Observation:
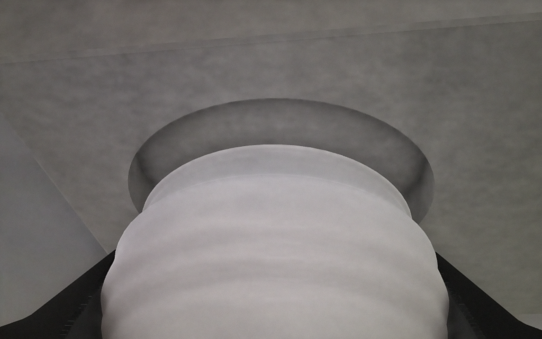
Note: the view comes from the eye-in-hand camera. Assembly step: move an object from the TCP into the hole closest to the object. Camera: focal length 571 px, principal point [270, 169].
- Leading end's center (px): [276, 233]
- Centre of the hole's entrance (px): [280, 201]
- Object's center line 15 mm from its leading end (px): [274, 300]
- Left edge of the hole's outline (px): [130, 197]
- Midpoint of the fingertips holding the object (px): [275, 256]
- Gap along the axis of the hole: 7.7 mm
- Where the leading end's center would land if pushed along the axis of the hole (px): [277, 201]
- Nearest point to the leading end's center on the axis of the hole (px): [279, 233]
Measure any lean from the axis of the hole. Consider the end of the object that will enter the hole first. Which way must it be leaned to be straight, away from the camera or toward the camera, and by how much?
Toward the camera, 5.3°
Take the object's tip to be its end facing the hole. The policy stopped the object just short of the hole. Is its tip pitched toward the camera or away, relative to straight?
Its tip is pitched away from the camera.
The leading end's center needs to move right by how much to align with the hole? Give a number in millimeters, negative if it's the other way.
+0.6
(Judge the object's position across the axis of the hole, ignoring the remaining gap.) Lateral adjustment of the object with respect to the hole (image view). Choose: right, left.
Right
